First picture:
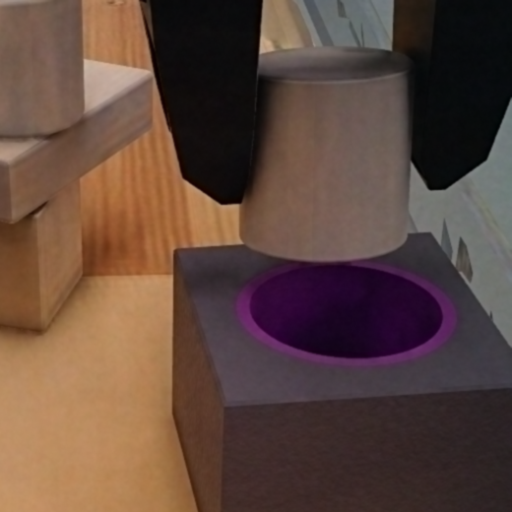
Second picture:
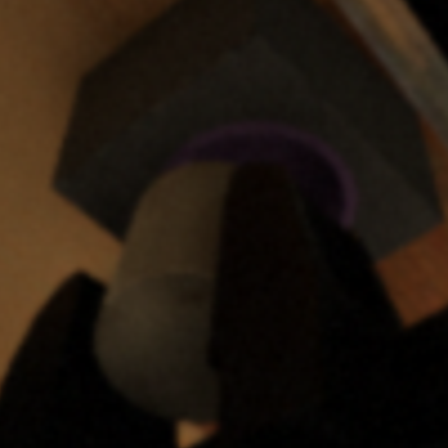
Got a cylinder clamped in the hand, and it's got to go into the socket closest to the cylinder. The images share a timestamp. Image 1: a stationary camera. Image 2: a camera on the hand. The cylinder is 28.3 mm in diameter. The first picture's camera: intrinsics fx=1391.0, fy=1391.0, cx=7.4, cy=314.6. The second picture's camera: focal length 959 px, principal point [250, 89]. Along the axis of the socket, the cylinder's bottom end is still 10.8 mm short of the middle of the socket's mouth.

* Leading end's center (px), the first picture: [322, 236]
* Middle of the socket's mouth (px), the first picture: [344, 308]
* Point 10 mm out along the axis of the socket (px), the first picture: [348, 257]
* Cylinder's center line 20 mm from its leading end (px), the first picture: [324, 123]
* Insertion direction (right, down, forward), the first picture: [0.05, 0.87, 0.50]
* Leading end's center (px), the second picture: [217, 230]
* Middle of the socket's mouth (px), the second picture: [255, 204]
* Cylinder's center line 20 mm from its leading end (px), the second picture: [200, 306]
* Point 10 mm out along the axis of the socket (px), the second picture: [256, 241]
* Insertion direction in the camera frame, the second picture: [0.00, -0.55, 0.84]
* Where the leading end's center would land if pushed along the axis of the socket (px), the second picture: [218, 191]
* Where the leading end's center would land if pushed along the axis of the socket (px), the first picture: [318, 291]
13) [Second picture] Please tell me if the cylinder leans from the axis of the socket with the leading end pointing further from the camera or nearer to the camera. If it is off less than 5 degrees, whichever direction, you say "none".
Further
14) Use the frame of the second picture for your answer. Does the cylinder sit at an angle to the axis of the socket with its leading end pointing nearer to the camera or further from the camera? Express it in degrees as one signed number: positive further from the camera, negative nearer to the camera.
6
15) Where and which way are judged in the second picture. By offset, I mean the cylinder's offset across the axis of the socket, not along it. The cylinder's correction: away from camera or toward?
Away from the camera.
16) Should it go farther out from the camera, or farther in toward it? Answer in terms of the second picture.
Farther out from the camera, 3.0 mm.
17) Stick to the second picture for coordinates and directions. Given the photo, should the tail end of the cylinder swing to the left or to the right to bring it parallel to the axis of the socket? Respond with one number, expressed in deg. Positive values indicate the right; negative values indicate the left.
6
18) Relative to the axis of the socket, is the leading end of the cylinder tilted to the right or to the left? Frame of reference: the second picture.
Right
